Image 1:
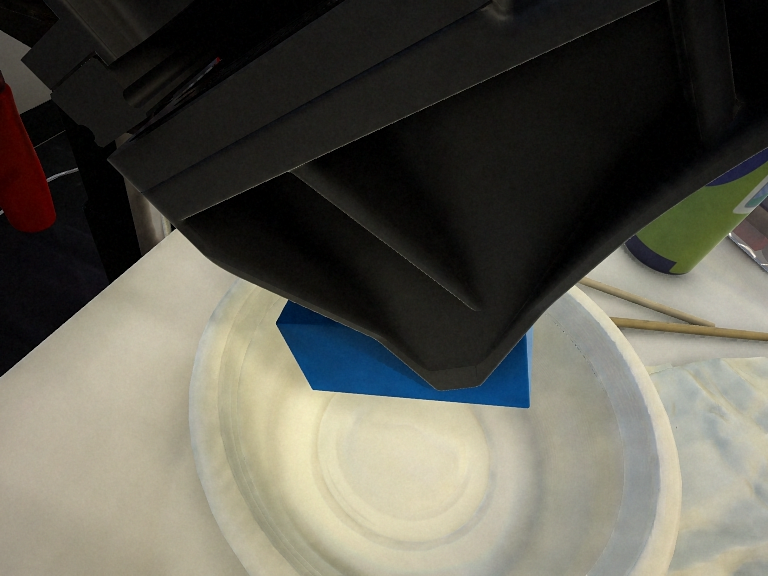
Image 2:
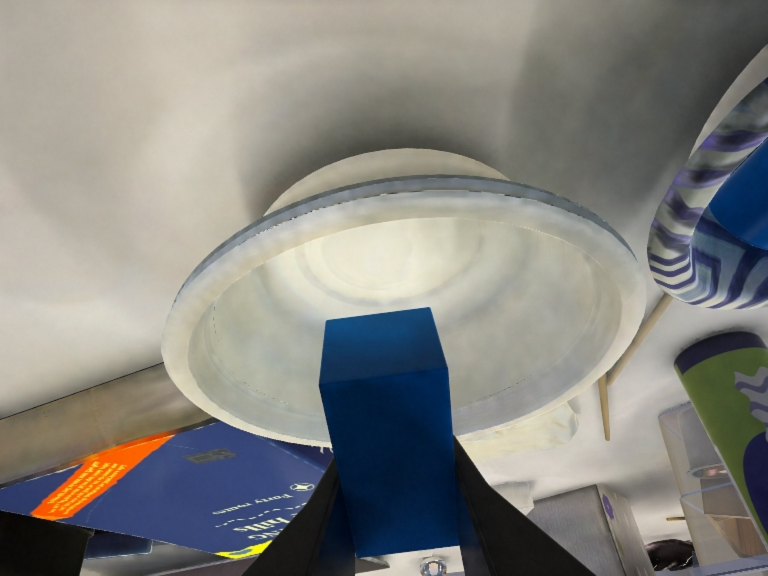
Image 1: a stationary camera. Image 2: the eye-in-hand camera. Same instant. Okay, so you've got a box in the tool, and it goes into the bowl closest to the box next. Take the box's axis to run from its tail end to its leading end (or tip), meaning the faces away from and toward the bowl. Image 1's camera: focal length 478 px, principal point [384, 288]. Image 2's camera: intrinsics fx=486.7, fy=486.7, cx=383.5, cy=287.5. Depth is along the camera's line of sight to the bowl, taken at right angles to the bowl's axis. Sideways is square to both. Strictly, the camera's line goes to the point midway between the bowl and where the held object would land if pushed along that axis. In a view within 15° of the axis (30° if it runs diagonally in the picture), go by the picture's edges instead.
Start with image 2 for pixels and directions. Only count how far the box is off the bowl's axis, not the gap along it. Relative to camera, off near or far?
Near

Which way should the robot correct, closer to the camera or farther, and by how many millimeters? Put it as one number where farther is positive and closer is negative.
+12 mm

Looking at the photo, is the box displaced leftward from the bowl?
Yes

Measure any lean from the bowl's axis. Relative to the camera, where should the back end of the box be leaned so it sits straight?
Away from the camera
